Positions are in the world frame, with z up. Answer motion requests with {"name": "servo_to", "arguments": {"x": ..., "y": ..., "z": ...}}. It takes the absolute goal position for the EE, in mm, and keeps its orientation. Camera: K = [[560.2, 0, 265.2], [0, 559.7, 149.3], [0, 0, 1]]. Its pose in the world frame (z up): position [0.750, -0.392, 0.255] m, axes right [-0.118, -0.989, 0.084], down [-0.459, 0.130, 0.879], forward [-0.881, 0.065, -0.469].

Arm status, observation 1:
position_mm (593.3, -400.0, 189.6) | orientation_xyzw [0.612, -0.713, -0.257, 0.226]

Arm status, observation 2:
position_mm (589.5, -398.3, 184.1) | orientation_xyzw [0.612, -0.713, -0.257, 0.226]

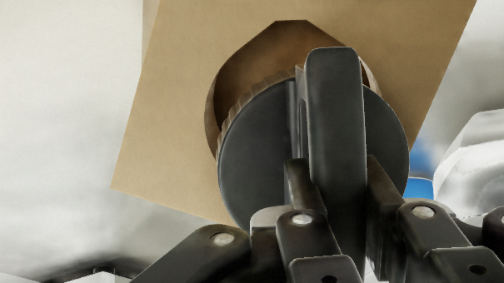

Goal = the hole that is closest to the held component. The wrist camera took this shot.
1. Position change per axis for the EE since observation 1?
(-3.8, 1.7, -5.5)
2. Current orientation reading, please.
[0.612, -0.713, -0.257, 0.226]
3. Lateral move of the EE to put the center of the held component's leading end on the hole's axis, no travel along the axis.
{"name": "servo_to", "arguments": {"x": 597.4, "y": -395.1, "z": 176.4}}
